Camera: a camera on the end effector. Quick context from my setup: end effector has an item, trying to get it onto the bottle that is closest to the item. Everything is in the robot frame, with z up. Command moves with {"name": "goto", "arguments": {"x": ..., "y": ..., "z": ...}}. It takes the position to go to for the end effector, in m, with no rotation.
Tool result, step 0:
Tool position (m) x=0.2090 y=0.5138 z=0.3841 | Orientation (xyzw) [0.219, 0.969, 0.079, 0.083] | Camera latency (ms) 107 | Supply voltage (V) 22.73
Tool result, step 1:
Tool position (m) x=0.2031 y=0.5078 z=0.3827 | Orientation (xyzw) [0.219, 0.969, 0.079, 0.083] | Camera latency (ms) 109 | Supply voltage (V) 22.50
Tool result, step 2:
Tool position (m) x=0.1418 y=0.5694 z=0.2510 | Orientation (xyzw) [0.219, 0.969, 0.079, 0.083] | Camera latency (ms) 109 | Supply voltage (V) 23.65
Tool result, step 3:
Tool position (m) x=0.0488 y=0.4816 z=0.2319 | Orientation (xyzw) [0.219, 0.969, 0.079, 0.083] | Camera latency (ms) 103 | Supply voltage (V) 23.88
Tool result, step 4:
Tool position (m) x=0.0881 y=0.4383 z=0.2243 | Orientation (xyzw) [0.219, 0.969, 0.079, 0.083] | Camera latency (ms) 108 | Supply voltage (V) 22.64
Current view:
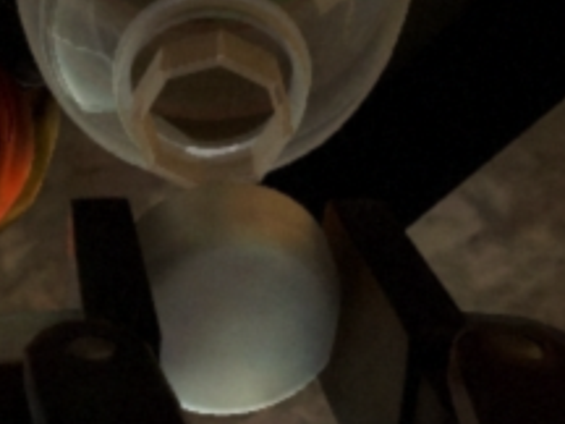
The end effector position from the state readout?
x=0.0881 y=0.4383 z=0.2243

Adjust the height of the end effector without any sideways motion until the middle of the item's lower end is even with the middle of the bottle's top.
{"name": "goto", "arguments": {"x": 0.0881, "y": 0.4383, "z": 0.1968}}

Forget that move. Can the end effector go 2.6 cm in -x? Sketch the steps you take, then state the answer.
Now at x=0.0881 y=0.4383 z=0.2243
Move by x=-0.0260 y=0.0000 z=0.0000
x: 0.0881 - 0.0260 = 0.0621
y: 0.4383 + 0.0000 = 0.4383
z: 0.2243 + 0.0000 = 0.2243
Answer: {"name": "goto", "arguments": {"x": 0.0621, "y": 0.4383, "z": 0.2243}}

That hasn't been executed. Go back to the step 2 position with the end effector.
{"name": "goto", "arguments": {"x": 0.1418, "y": 0.5694, "z": 0.2510}}

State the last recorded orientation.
[0.219, 0.969, 0.079, 0.083]
